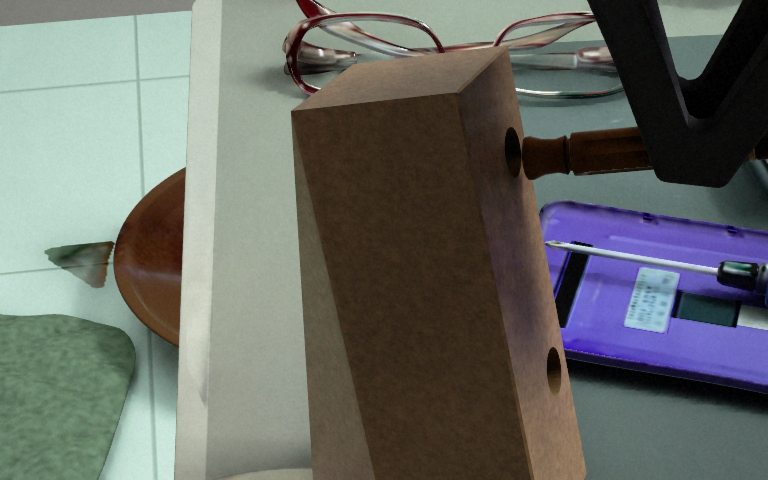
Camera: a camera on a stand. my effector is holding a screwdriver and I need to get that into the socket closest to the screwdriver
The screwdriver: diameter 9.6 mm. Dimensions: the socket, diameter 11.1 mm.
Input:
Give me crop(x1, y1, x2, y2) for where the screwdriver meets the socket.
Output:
crop(460, 30, 680, 250)
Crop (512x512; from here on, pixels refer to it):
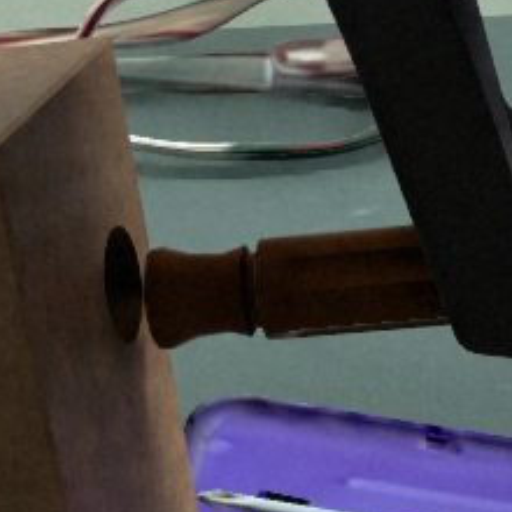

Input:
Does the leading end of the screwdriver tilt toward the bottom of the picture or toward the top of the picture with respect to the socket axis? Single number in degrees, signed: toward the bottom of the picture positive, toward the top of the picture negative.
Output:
0

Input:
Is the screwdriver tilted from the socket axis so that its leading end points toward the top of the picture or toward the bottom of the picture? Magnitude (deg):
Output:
0°

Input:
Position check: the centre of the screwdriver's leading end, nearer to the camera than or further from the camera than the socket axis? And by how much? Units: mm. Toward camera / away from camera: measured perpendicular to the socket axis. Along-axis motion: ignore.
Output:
0 mm

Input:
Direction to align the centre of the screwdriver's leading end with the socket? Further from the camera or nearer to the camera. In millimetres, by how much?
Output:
0 mm

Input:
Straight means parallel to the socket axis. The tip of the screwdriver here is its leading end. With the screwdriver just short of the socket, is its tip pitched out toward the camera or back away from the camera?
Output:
Out toward the camera

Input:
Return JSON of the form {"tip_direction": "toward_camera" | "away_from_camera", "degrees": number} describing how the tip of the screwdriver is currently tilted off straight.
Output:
{"tip_direction": "toward_camera", "degrees": 7}
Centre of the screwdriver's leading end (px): (152, 299)
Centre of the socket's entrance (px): (123, 284)
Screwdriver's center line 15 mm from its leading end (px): (313, 285)
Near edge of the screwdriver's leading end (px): (143, 300)
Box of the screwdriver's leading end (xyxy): [142, 247, 162, 350]
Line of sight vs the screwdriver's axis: 80°
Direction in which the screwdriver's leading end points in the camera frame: [-0.96, 0.07, 0.27]
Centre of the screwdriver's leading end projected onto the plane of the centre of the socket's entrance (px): (124, 301)
